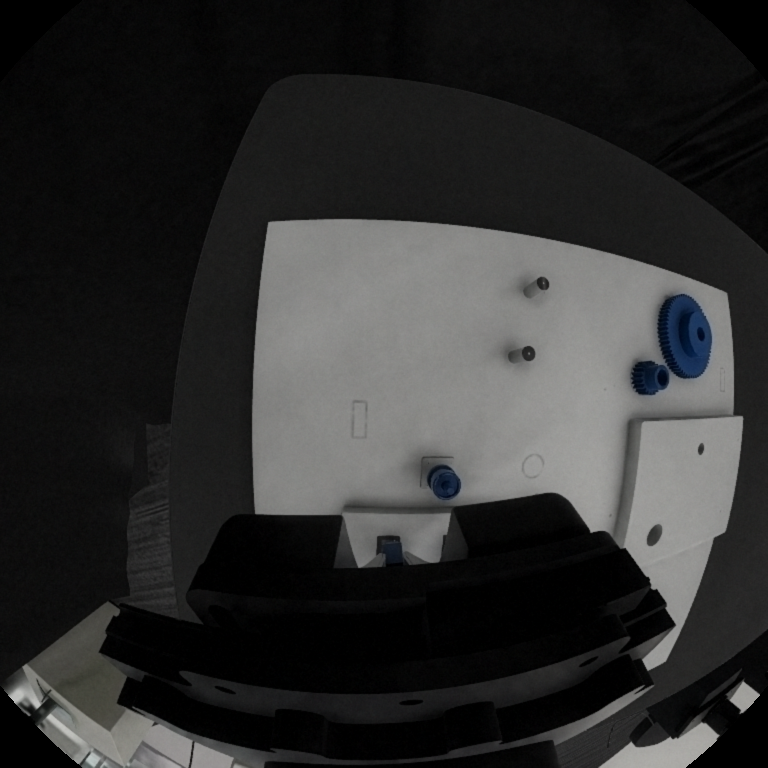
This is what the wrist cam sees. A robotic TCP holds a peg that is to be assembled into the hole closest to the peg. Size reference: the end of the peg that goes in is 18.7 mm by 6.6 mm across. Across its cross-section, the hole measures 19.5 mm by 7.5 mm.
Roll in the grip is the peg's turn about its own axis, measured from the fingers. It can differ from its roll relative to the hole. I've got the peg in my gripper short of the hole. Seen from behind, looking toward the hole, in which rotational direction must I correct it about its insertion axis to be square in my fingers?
Clockwise

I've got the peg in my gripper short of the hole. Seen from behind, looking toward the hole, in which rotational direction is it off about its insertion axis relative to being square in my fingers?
Counter-clockwise

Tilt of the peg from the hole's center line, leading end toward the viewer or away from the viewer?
away

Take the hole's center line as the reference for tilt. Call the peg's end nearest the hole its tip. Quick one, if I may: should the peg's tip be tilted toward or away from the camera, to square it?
Toward

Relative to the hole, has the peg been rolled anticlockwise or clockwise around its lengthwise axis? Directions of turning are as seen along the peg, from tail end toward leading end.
anticlockwise

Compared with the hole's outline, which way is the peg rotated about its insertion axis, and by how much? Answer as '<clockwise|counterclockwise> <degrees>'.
counterclockwise 8

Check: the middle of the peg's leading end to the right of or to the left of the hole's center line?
right

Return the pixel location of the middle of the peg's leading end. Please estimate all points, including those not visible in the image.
(393, 558)

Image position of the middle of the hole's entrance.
(387, 555)

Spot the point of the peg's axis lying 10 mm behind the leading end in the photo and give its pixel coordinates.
(394, 563)

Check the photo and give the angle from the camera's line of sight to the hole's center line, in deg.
28

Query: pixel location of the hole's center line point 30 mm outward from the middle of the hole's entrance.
(390, 584)

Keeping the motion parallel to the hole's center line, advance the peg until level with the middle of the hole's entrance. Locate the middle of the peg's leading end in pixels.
(393, 554)

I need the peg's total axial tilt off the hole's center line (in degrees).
13
